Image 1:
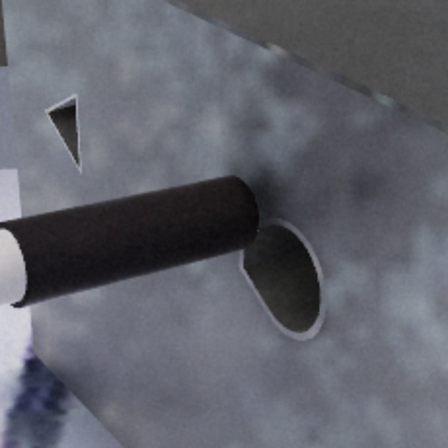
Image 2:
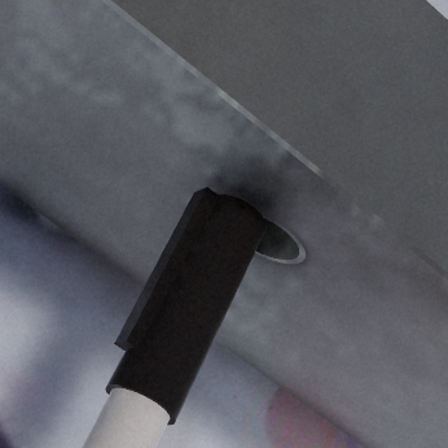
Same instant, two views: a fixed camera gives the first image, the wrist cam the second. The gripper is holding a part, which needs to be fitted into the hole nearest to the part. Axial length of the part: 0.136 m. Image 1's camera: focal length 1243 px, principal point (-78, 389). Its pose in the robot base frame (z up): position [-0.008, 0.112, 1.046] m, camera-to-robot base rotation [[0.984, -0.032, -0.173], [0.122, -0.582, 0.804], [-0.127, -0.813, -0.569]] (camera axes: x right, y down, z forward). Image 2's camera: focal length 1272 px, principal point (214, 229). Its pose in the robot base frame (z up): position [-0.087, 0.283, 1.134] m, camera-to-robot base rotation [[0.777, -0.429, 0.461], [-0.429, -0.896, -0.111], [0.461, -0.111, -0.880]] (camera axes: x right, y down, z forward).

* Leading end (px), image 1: (236, 208)
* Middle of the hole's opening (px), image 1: (280, 275)
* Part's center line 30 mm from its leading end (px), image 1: (34, 255)
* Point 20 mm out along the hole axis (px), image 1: (148, 320)
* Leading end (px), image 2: (233, 207)
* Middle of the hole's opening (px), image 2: (252, 229)
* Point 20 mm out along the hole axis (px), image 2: (193, 336)
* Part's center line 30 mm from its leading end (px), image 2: (147, 376)
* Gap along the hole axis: 2 mm
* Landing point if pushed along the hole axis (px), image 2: (239, 196)
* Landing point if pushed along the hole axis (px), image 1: (249, 204)

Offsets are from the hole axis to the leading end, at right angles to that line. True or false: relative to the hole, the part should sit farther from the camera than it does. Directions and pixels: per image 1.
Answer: False

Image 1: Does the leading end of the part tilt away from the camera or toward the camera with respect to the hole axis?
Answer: Away

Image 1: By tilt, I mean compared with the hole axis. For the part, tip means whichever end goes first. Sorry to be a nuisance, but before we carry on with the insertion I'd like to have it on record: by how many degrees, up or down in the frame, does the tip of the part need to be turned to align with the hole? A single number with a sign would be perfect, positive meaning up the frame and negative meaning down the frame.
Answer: +4°

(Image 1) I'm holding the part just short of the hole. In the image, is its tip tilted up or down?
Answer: Down

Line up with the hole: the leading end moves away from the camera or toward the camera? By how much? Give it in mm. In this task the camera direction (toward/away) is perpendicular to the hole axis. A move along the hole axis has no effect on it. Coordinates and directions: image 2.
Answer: Away, 9 mm

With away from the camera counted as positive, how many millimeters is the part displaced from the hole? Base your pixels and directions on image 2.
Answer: -9 mm

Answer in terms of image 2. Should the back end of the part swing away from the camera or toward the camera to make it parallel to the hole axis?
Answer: Away
